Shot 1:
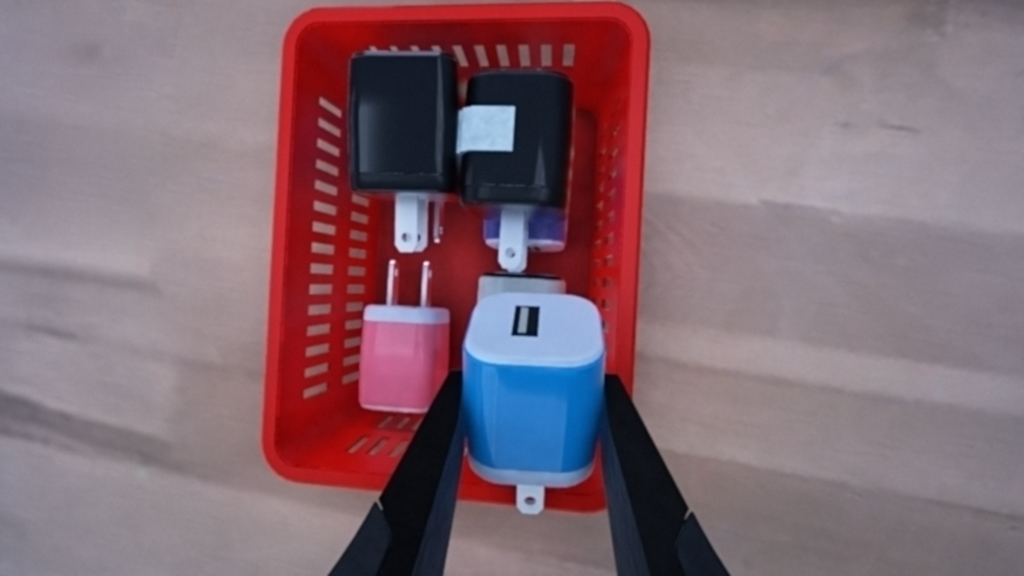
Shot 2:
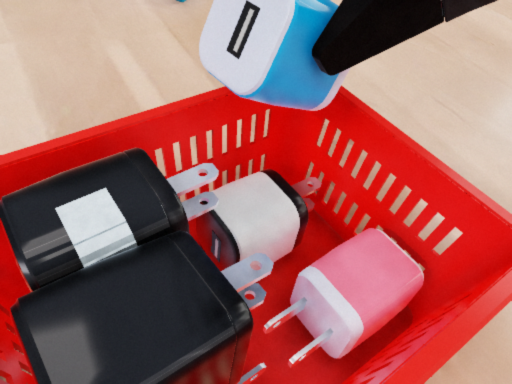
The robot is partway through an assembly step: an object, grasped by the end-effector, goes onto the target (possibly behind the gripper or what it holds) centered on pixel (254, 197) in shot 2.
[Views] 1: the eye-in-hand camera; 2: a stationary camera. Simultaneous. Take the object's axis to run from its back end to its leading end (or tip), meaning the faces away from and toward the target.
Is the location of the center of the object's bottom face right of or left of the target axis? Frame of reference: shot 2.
left
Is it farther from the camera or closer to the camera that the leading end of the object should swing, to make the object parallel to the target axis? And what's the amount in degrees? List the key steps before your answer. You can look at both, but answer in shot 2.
If it were straight, the object would be seen about 56° from end-on
It's seen about 79° from end-on
Its back end leans 79 - 56 = 23° farther from the camera, so its leading end points closer to the camera
So: farther, 23°
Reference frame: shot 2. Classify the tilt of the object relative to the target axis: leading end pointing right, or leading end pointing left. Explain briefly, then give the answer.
Leading end at [257, 92]
20 mm back along its center line: [288, 28]
If it were straight, that would be at [265, 29]
The difference has a component of 22.6 px right
At about 3.65 px/mm, that's 22.6 / 3.65 = 6.2 mm
Its back end leans asin(6.2 / 20) = 18° that way, so its leading end points left
So: left
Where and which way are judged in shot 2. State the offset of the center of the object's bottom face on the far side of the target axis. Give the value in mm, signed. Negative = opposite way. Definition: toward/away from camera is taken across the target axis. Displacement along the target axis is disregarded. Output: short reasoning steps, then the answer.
Leading end at [257, 92], target at [254, 197]
Gap along the axis ≈ 35.9 mm
Pushed straight on, it lands at [246, 175]
Its miss has a component of 20.9 px farther from the camera
Scale that way ≈ 2.04 px/mm
Offset = 20.9 / 2.04 = 10.2 mm
So: 10.2
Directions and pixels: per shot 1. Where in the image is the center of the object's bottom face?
[536, 347]
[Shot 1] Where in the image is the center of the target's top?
[515, 323]
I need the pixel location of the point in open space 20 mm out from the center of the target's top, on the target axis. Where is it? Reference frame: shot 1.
[506, 327]
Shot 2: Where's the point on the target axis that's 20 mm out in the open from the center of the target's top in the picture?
[261, 156]
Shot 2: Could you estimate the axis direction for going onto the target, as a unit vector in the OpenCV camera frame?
[-0.11, 0.66, 0.74]
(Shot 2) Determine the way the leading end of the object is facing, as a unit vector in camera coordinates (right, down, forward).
[-0.44, 0.81, 0.40]
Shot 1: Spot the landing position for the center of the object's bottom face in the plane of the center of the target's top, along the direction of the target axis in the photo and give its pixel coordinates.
[547, 337]
